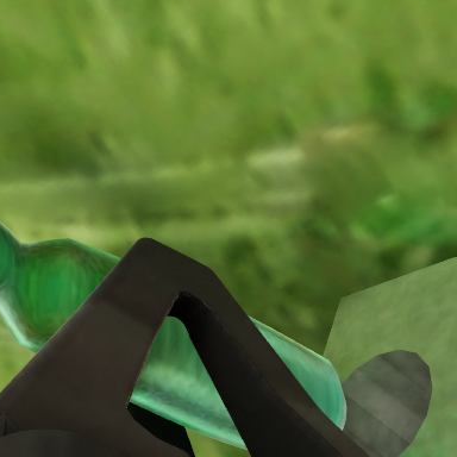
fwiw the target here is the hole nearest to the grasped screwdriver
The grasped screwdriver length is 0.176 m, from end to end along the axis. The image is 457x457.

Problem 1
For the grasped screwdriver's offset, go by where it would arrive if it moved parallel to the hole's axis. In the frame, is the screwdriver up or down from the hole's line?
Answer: It's down from the line in the frame.
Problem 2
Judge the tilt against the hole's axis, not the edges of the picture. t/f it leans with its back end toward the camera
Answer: true
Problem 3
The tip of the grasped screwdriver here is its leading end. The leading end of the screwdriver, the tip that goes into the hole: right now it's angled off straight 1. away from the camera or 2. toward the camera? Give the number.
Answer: 1
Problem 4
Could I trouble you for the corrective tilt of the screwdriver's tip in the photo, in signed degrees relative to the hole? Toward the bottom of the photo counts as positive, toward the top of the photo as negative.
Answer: +11°
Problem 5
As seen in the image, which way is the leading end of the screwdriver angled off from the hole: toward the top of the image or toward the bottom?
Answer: top
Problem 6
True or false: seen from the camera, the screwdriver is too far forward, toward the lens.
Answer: False
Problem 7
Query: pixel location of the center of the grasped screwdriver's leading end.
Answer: (327, 422)
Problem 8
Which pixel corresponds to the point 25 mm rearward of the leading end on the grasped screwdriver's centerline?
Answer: (200, 364)
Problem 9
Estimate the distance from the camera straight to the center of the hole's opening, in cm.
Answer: 15.0 cm
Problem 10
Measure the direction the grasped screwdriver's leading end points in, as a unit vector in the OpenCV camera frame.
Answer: [0.88, 0.43, 0.17]
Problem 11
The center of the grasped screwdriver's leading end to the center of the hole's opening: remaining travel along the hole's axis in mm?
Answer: 5 mm
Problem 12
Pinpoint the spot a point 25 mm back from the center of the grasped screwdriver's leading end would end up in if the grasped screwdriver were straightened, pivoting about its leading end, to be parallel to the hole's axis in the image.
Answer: (215, 337)
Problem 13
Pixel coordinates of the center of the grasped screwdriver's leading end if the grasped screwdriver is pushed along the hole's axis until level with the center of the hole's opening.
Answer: (348, 437)
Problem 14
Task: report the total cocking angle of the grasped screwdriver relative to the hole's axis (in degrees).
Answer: 12
